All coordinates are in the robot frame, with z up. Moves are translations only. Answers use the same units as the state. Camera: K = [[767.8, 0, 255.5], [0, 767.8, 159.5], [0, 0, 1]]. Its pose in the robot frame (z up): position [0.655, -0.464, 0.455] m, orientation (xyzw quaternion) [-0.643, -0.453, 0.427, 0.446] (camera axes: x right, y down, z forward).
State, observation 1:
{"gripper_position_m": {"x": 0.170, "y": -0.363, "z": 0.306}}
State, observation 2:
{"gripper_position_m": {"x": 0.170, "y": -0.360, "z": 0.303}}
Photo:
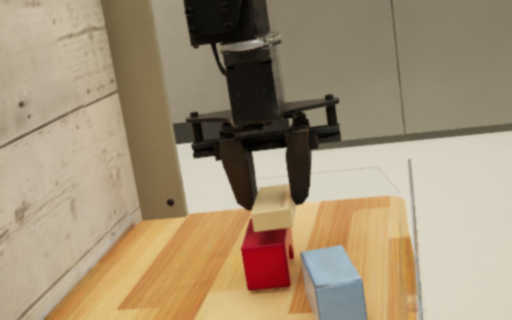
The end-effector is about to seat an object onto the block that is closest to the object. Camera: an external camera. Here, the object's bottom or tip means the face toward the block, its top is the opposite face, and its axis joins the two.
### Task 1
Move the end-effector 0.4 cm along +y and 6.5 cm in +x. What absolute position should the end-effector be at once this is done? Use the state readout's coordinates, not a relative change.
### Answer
{"x": 0.235, "y": -0.356, "z": 0.303}
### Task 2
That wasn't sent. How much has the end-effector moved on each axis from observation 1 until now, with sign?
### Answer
{"x": 0.000, "y": 0.003, "z": -0.003}
